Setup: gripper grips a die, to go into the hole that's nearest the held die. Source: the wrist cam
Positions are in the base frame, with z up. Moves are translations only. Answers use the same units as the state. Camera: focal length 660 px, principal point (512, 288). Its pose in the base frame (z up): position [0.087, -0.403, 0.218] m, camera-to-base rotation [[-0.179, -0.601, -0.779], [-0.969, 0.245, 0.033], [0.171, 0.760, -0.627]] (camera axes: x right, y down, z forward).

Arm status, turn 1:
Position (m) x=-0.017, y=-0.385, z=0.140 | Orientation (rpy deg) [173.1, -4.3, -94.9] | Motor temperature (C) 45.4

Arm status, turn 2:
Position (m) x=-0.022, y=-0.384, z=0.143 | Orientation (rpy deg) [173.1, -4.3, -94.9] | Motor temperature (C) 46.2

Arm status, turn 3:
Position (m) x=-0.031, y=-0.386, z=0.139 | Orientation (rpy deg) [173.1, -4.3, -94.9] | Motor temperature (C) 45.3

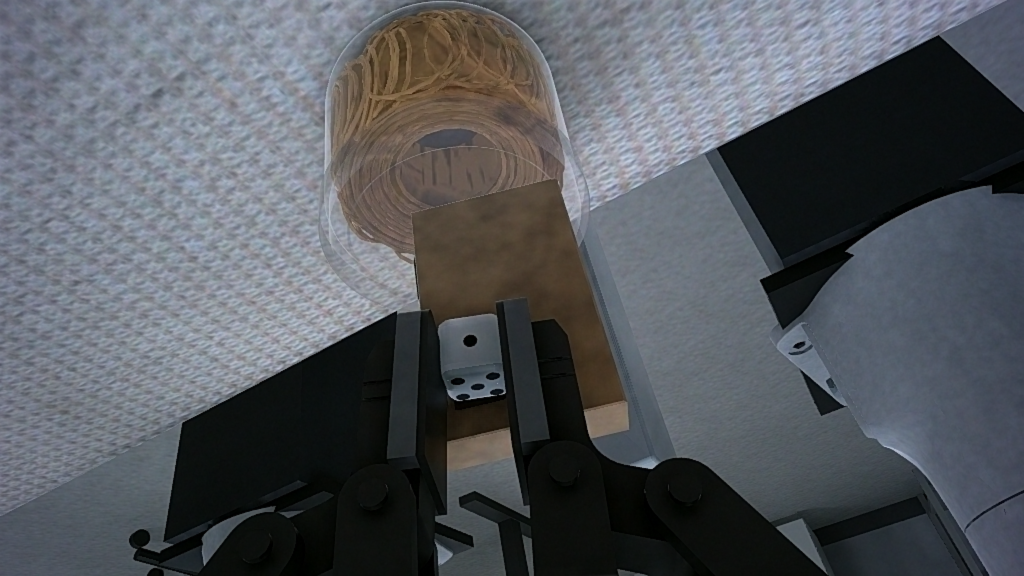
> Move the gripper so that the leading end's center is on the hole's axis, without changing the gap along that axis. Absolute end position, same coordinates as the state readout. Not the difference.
x=-0.031, y=-0.384, z=0.136
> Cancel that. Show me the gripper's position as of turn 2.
x=-0.022, y=-0.384, z=0.143
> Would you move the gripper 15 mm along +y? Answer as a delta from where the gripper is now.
x=0.000, y=0.015, z=0.000
